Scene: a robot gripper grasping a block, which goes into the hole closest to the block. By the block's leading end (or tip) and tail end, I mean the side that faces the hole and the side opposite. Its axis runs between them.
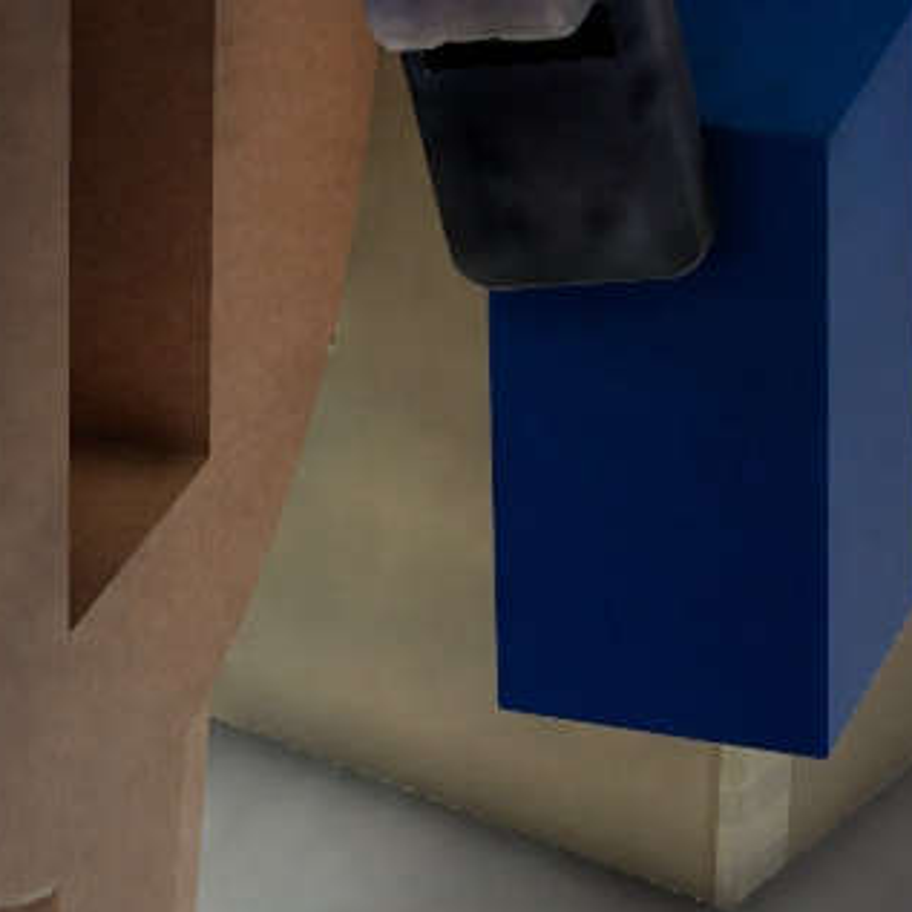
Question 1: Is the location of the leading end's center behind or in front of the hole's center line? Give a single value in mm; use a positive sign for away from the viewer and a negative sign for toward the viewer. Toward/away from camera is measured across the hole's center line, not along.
-1.2
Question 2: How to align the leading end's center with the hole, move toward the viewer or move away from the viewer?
away
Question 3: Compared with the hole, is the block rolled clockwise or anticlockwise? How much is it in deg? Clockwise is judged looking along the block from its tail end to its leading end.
anticlockwise, 1 deg
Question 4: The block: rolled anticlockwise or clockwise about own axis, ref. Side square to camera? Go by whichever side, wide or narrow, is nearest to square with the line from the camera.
anticlockwise
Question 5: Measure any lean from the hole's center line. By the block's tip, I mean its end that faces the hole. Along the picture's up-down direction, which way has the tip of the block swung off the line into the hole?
Downward
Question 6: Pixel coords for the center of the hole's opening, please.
x=142, y=230
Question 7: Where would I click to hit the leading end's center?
x=543, y=327
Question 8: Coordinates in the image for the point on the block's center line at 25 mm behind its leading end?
x=828, y=367
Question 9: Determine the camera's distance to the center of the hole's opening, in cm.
77.0 cm
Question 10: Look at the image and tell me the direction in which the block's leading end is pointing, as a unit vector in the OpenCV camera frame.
[-0.93, -0.14, 0.34]
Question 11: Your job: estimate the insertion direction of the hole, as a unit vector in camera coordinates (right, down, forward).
[-0.92, -0.20, 0.34]
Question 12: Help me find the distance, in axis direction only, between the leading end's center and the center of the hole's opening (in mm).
37.1 mm
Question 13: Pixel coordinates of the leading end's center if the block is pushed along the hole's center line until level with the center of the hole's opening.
x=134, y=247
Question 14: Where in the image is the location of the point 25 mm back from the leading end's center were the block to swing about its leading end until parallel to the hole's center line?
x=826, y=383
